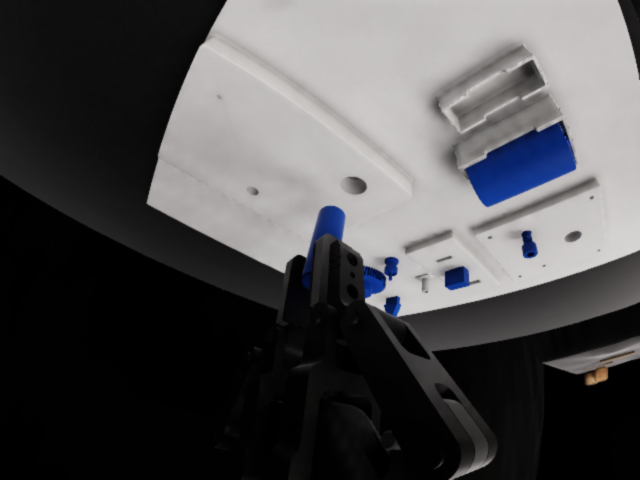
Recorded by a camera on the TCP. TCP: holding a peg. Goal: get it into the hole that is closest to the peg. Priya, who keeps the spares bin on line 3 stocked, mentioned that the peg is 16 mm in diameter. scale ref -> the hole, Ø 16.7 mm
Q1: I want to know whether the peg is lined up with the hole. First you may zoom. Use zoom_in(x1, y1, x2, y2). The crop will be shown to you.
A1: zoom_in(290, 130, 400, 240)
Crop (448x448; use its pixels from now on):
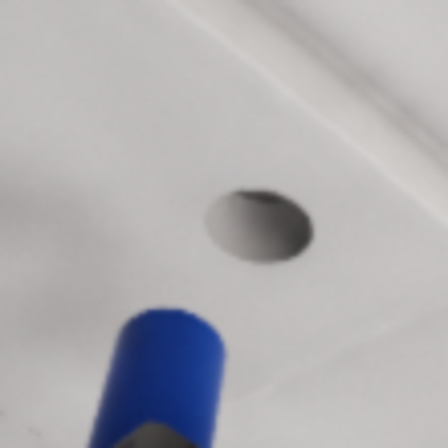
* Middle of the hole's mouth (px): x=257, y=228
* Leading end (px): x=171, y=350
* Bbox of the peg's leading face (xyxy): [115, 305, 226, 392]
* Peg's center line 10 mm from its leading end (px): x=161, y=396
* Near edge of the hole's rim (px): x=265, y=191
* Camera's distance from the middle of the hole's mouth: 18.1 cm
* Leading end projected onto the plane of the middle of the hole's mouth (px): x=195, y=223
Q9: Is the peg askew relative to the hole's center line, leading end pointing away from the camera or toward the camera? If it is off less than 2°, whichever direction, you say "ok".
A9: Away
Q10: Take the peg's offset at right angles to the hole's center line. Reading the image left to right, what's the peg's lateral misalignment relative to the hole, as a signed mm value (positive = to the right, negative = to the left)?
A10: -9.6 mm
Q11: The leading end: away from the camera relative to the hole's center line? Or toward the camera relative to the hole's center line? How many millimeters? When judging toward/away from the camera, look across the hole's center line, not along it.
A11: Away, 1.3 mm
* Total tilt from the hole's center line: 15°
